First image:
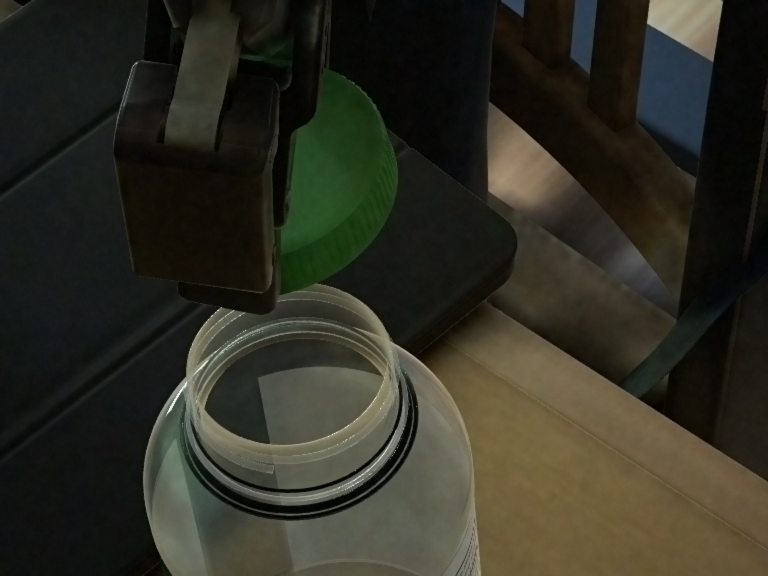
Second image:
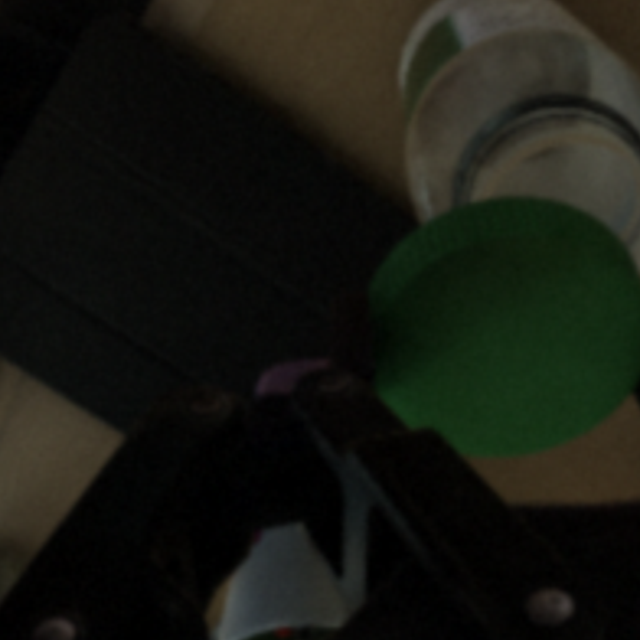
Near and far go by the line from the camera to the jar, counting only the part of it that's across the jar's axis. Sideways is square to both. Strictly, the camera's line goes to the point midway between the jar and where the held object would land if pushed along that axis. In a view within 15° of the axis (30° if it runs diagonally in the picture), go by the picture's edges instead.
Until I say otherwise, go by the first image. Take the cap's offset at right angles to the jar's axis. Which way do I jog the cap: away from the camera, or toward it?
toward
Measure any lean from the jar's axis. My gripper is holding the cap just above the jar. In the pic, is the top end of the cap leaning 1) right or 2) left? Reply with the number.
2
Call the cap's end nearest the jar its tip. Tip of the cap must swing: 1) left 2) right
1
